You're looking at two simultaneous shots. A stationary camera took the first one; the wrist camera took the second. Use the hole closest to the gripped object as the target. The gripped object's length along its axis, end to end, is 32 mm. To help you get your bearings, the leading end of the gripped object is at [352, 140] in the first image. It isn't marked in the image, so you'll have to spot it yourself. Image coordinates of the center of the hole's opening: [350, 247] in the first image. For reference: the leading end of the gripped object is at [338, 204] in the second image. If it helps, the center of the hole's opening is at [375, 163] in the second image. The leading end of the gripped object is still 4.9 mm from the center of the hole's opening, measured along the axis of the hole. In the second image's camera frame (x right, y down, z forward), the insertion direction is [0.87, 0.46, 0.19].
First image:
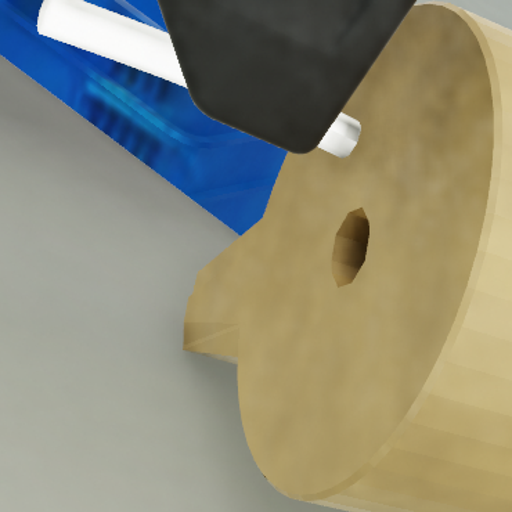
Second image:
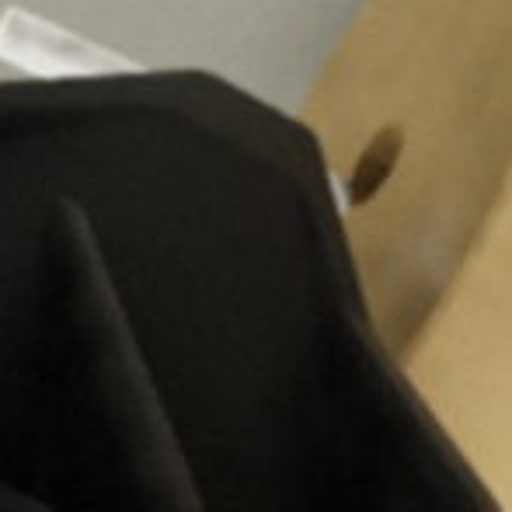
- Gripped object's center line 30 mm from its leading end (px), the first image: [61, 17]
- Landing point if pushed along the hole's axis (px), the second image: [389, 230]
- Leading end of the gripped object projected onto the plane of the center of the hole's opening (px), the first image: [394, 156]
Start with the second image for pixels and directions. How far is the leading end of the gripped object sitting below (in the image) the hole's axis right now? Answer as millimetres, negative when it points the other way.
4.5
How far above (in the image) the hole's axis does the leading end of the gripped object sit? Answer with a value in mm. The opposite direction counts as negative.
-4.5
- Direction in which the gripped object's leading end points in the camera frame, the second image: [0.85, 0.47, 0.23]
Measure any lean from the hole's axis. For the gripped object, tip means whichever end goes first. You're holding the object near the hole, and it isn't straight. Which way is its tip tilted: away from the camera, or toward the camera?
away
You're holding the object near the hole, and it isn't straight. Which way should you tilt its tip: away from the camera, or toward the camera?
toward
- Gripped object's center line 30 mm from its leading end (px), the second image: [18, 36]
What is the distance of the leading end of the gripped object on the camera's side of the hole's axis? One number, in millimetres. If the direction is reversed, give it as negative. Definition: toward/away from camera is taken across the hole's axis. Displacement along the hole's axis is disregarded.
9.7
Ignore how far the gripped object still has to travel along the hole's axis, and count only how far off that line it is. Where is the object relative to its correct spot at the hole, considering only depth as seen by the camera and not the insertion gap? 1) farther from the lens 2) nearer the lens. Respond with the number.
2
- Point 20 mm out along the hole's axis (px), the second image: [175, 60]
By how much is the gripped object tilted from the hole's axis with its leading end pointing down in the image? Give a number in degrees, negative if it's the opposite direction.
1
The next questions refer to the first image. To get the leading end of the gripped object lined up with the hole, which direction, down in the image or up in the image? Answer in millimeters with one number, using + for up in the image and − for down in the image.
-10.2
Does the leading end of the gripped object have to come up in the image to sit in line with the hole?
No
